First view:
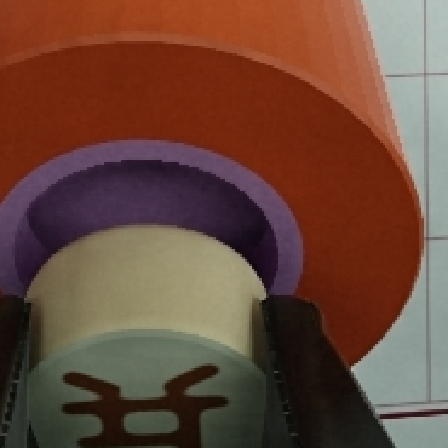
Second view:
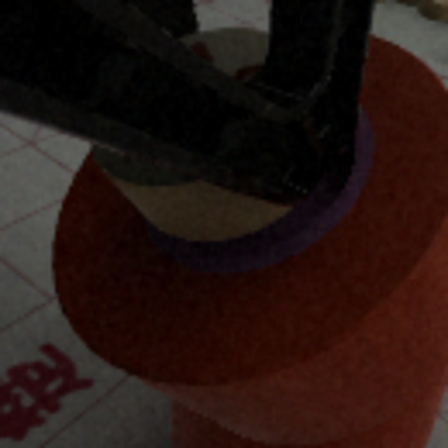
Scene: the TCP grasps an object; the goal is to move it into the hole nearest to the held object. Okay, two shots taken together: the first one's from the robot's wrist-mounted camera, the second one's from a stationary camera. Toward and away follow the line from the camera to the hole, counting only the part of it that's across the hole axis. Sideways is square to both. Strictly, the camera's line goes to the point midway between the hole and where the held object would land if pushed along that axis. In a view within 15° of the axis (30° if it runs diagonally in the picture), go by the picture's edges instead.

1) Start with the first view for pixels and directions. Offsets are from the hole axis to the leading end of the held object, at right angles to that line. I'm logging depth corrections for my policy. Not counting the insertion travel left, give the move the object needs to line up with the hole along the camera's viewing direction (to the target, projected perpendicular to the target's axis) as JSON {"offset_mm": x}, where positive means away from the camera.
{"offset_mm": -2.5}

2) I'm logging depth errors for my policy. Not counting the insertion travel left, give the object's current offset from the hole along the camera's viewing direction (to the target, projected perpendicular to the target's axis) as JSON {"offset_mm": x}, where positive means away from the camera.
{"offset_mm": 2.5}

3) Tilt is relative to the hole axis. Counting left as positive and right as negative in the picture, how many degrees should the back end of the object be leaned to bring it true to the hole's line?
1.6°

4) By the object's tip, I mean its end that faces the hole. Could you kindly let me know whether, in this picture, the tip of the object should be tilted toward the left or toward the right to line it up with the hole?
The tip should be tilted toward the right.

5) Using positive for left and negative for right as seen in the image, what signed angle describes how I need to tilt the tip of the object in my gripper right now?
-1.6°
